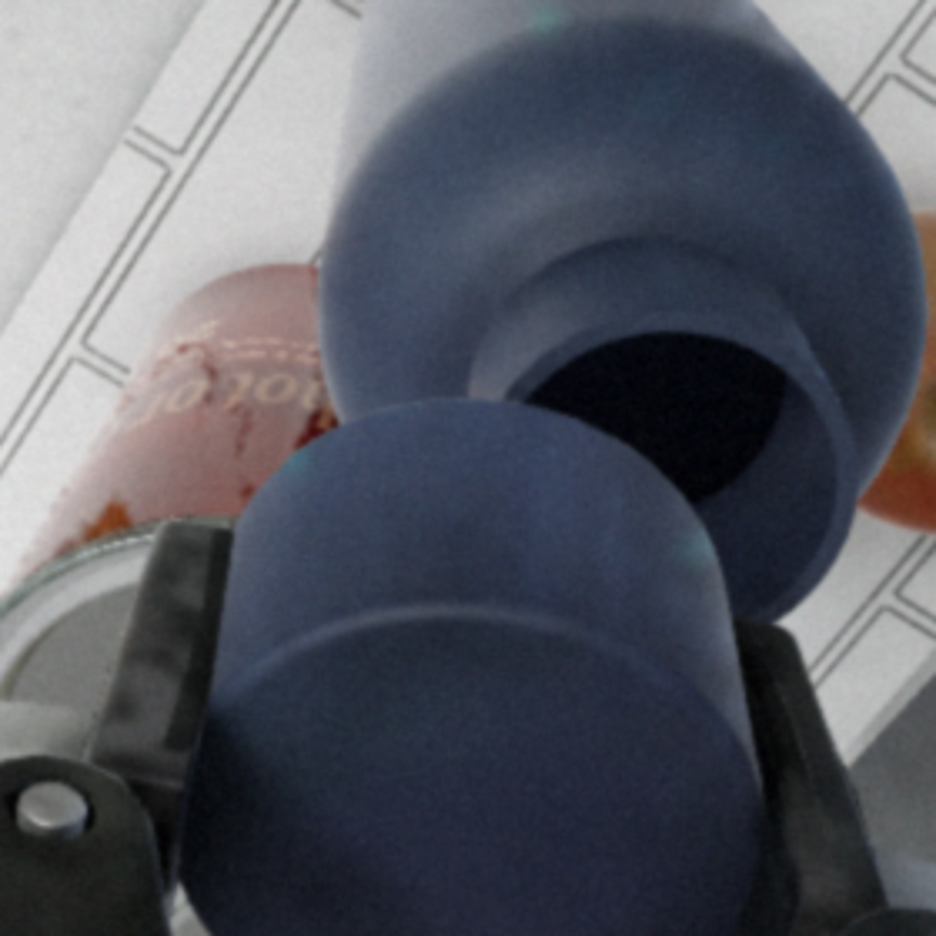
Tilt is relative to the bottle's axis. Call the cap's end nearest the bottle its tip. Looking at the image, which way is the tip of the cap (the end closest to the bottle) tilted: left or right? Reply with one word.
right
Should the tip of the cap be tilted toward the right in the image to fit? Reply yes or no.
no
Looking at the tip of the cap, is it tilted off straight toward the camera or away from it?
Toward
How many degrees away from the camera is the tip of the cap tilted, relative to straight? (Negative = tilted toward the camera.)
-6°
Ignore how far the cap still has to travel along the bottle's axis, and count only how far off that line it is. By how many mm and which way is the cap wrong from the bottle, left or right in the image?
18.9 mm left
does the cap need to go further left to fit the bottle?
no
